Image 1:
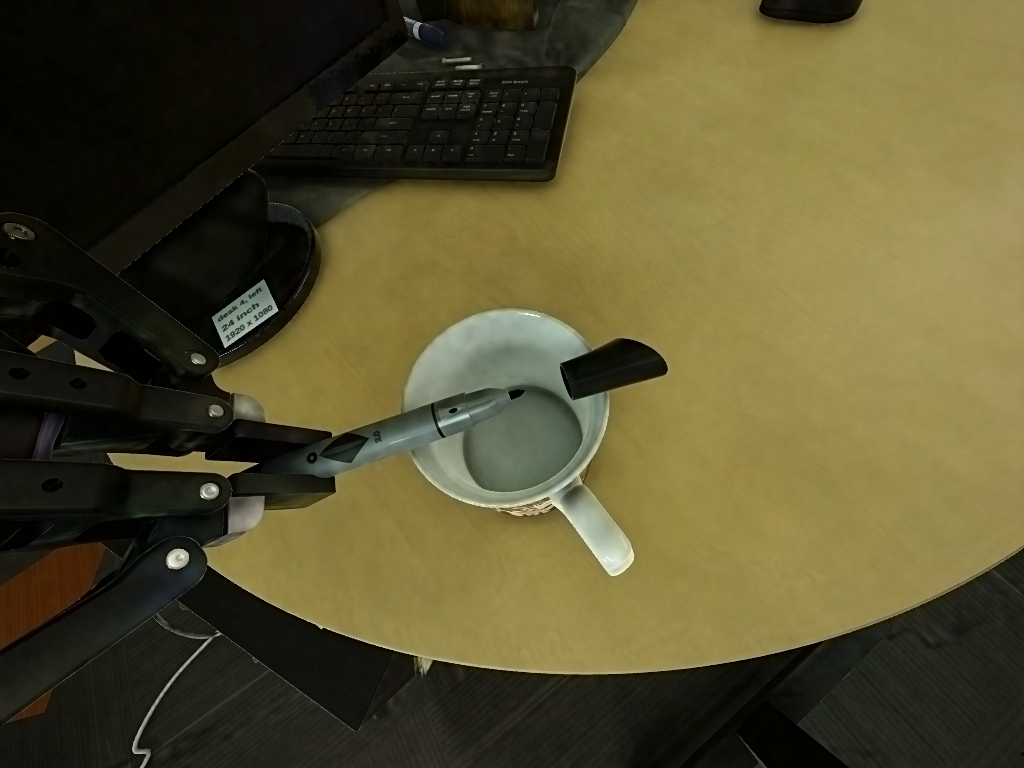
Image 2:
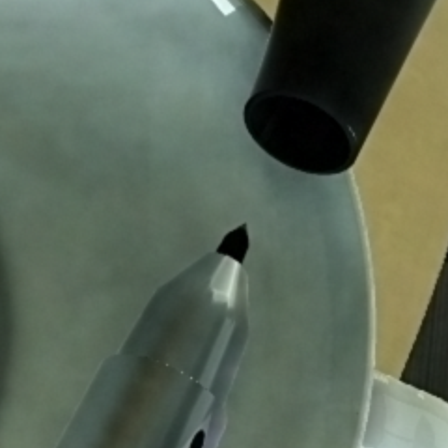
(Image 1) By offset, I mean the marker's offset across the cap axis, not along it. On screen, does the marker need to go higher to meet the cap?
No

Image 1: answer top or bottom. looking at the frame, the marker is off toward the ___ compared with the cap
top
